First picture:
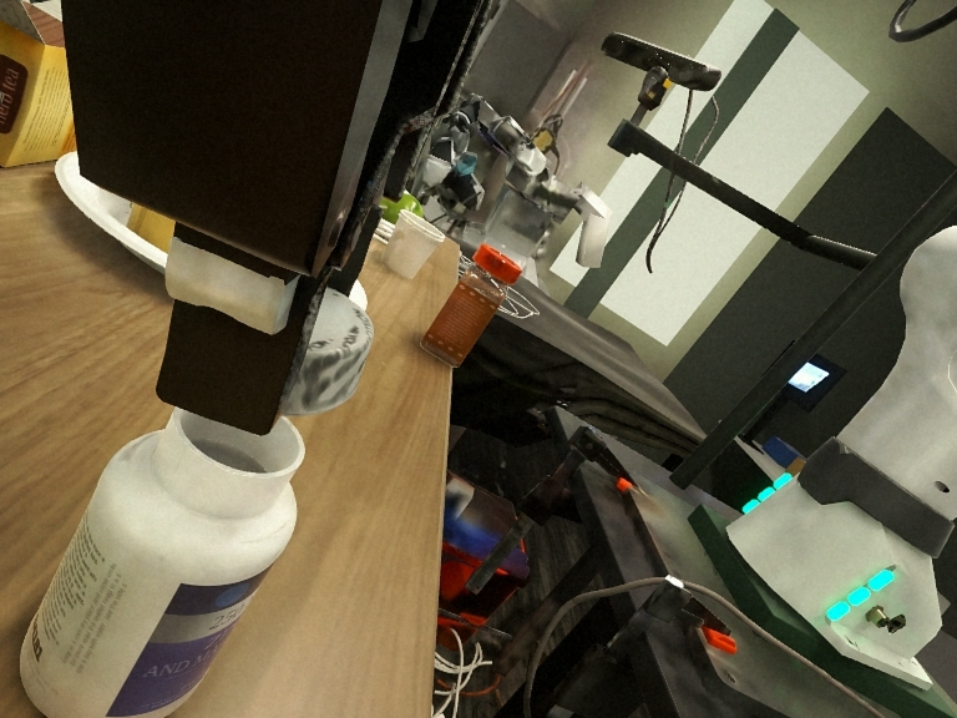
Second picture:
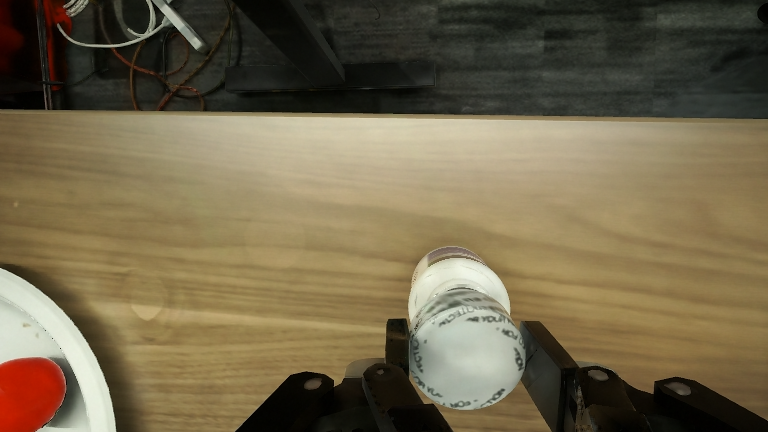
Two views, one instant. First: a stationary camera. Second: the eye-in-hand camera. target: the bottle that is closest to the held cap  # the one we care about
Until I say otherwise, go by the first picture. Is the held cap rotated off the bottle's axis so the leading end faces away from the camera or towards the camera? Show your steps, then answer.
If it were straight, the held cap would be seen about 62° from end-on
It's seen about 59° from end-on
Its tail end leans 62 - 59 = 3° towards the camera, so its leading end points away from the camera
Answer: away

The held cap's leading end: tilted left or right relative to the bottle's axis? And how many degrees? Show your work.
Leading end at [273, 369]
10 mm back along its center line: [281, 332]
If it were straight, that would be at [292, 334]
The difference has a component of 10.3 px left
At about 4.65 px/mm, that's 10.3 / 4.65 = 2.2 mm
Its tail end leans asin(2.2 / 10) = 13° that way, so its leading end points right
Answer: 13 degrees right

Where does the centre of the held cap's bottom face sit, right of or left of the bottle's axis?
left

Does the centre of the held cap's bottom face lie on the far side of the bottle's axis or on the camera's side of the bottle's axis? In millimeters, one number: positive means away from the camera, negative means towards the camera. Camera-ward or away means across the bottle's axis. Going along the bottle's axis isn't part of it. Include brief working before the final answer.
The first picture: leading end at [273, 369], bottle at [243, 430]
The second picture: leading end at [460, 335], bottle at [462, 321]
Let g be the gap along the axis, d the offset away from the first picture's camera, and s the offset to the right in the first picture
s ≈ -0.8 mm
In the first picture it looks 15.2 mm out along the axis: 0.83 g + 0.56 d = 15.2
In the second picture it looks -2.4 mm across the axis (right is positive): -0.97 d + 0.23 s = -2.4
Solving: g = 16.8 mm, d = 2.3 mm
Answer: +2.3
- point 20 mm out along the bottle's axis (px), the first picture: [280, 364]
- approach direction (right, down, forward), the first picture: [-0.54, 0.79, 0.28]
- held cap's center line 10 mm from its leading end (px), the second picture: [465, 350]
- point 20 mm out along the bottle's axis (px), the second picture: [467, 335]
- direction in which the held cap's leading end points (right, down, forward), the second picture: [0.01, -0.25, 0.97]
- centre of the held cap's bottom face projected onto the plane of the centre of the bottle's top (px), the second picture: [457, 323]
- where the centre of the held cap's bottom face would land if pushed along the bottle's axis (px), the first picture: [242, 424]
